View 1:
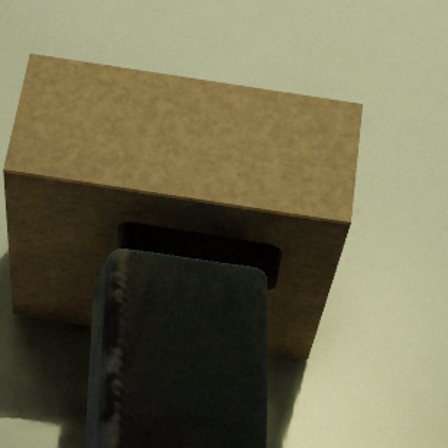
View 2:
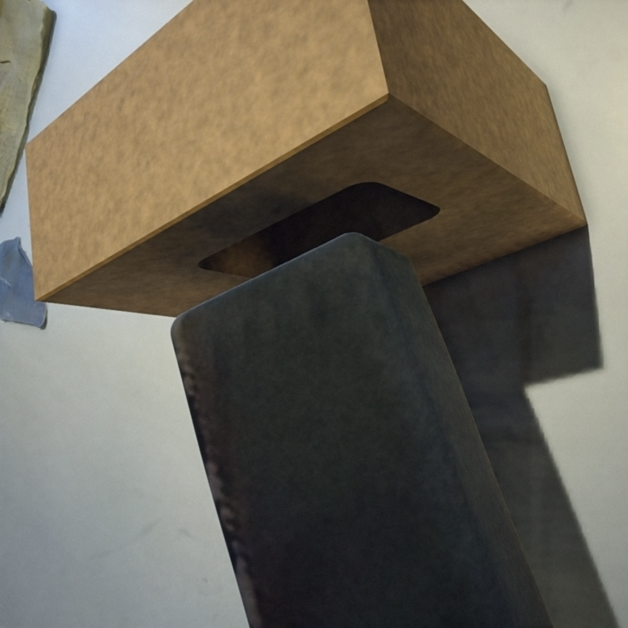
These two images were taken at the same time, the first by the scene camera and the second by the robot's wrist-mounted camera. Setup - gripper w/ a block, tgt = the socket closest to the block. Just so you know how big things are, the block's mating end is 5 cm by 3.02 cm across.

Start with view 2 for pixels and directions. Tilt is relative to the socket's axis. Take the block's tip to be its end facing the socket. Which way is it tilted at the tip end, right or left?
left
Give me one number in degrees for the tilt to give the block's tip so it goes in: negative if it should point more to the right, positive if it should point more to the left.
-8°
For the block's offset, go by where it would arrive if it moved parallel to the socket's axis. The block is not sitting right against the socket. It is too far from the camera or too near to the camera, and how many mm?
Too near to the camera, by 2.7 mm.
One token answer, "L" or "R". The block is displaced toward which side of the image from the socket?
L
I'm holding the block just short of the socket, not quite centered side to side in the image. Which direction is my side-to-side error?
Leftward.
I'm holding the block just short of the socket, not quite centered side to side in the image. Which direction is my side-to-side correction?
Rightward.
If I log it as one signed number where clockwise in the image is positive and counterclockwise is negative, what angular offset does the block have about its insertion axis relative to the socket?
11°
